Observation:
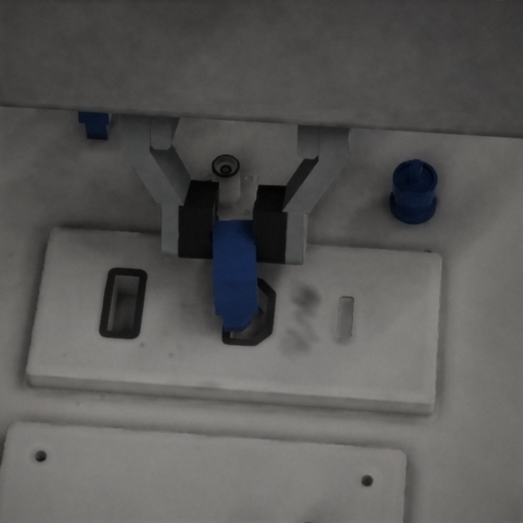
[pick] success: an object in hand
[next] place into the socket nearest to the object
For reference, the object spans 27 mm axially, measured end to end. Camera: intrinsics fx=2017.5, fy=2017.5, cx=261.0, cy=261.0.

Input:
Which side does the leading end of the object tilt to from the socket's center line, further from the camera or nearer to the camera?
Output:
Nearer
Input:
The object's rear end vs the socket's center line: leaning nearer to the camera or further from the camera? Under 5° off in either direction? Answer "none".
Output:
none
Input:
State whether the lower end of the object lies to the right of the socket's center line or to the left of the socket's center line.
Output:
Left
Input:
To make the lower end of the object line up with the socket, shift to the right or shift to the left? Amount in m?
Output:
Right, 0.004 m
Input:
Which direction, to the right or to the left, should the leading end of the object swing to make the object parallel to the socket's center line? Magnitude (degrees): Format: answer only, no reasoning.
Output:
0°
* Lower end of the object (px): (237,306)
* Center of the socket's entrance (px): (249,311)
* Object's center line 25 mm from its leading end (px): (234,254)
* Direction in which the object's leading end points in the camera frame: [0.01, 0.59, 0.81]
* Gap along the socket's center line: 0.003 m
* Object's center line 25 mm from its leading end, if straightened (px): (235,259)
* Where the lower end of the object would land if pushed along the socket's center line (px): (237,312)
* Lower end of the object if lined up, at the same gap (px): (249,304)
